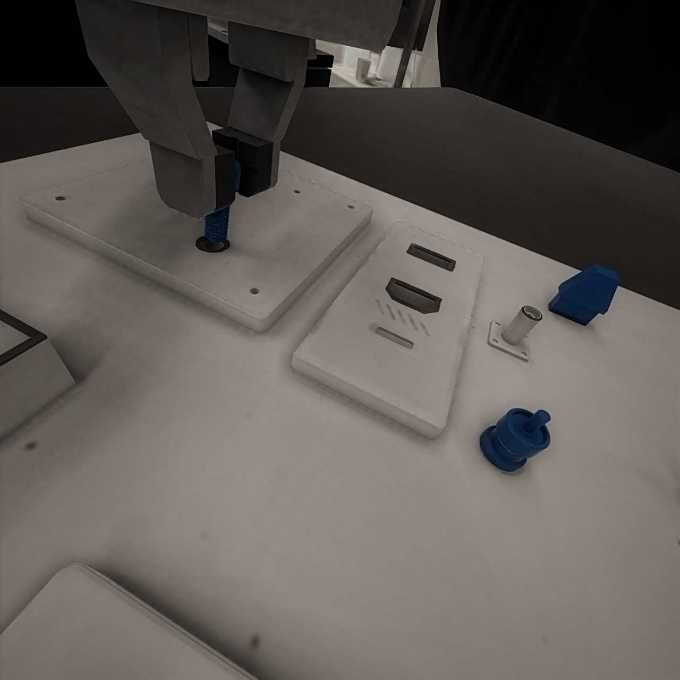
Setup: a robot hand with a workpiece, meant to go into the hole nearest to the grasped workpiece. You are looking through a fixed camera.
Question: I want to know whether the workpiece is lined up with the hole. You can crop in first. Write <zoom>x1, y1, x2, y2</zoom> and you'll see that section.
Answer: <zoom>160, 190, 260, 290</zoom>
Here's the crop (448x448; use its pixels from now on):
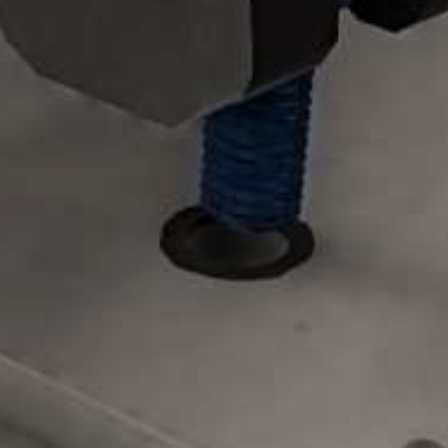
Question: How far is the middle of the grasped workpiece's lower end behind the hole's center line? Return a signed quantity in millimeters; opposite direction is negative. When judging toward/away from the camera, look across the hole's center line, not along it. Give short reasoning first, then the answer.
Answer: Lower end at (250, 208), hole at (237, 239)
Gap along the axis ≈ 4.4 mm
Pushed straight in, it lands at (253, 253)
Its miss has a component of 13.6 px toward the viewer
Scale that way ≈ 6.39 px/mm
Offset = 13.6 / 6.39 = 2.1 mm
Final answer: -2.1
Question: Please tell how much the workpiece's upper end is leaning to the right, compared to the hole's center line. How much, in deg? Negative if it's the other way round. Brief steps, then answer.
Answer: Lower end at (250, 208)
10 mm back along its center line: (258, 101)
If it were straight, that would be at (243, 98)
The difference has a component of 14.5 px to the right
At about 13.1 px/mm, that's 14.5 / 13.1 = 1.1 mm
Its upper end leans asin(1.1 / 10) = 6° that way, so its lower end points to the left
Final answer: +6
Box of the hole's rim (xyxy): [184, 211, 289, 267]
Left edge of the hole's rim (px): (183, 237)
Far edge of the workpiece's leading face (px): (248, 181)
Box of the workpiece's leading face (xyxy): [200, 181, 300, 235]
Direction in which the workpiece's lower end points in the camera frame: [-0.31, 0.66, 0.68]
